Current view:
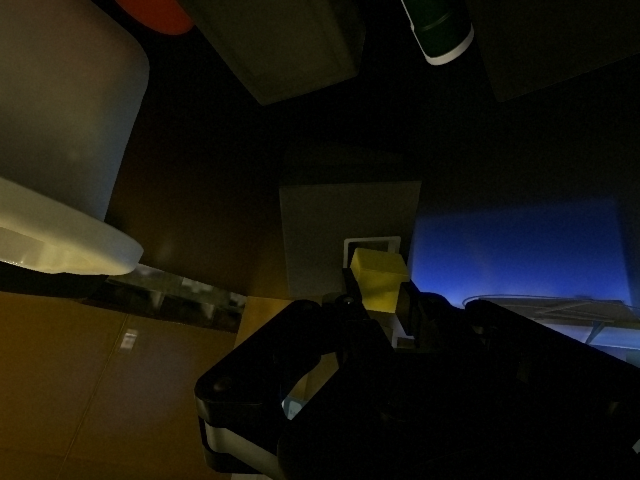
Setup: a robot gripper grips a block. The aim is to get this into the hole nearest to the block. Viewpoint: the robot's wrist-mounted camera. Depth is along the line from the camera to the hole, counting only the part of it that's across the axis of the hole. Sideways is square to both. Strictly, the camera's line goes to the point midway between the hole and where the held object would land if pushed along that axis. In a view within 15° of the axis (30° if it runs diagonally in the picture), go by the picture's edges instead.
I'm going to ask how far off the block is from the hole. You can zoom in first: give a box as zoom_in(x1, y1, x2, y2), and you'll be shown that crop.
zoom_in(310, 210, 420, 320)
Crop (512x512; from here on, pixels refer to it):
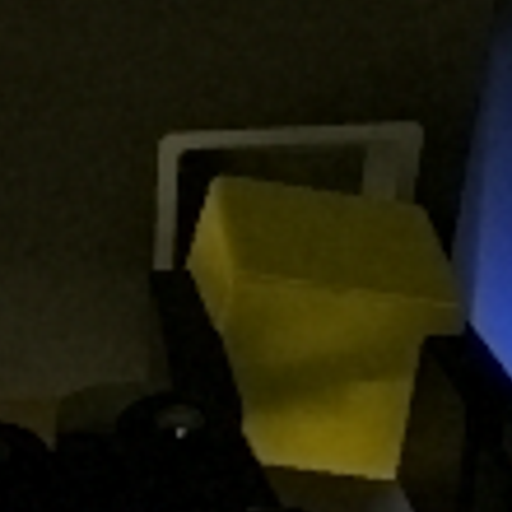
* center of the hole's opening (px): (282, 234)
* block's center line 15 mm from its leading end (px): (310, 347)
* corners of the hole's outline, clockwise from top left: (178, 149), (403, 138), (377, 312), (170, 323)
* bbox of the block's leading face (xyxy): [161, 168, 427, 367]
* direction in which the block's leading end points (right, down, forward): [-0.01, -0.51, 0.86]
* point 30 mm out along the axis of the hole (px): (340, 389)
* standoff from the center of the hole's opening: 4 mm
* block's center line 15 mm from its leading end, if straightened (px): (317, 348)
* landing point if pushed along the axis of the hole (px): (282, 252)
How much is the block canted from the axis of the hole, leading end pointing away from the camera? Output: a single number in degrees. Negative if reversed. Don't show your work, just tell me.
2
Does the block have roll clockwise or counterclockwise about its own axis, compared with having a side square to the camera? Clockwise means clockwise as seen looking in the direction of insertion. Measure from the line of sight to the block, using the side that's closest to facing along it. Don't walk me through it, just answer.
clockwise
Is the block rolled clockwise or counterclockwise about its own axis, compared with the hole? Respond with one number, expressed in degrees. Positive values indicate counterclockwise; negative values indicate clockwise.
-11
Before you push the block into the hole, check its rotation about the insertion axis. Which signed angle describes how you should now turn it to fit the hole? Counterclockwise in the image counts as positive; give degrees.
+11°
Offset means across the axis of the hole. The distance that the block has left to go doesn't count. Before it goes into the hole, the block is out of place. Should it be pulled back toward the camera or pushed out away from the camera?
Pulled back
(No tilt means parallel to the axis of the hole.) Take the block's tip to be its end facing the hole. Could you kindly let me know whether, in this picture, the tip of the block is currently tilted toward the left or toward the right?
The tip is tilted toward the right.
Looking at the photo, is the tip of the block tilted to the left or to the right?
To the right.
